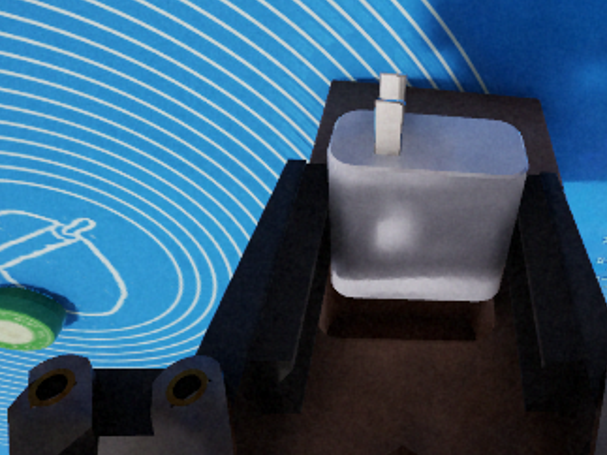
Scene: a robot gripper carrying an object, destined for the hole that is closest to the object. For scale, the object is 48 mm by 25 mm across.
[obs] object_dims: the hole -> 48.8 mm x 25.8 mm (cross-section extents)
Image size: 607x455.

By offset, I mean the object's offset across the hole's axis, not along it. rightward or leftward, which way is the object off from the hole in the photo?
rightward
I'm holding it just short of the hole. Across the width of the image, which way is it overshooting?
To the right.
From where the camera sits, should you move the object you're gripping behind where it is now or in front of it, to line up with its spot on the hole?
In front
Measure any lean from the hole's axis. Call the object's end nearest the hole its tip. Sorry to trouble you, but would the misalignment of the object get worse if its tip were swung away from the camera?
No
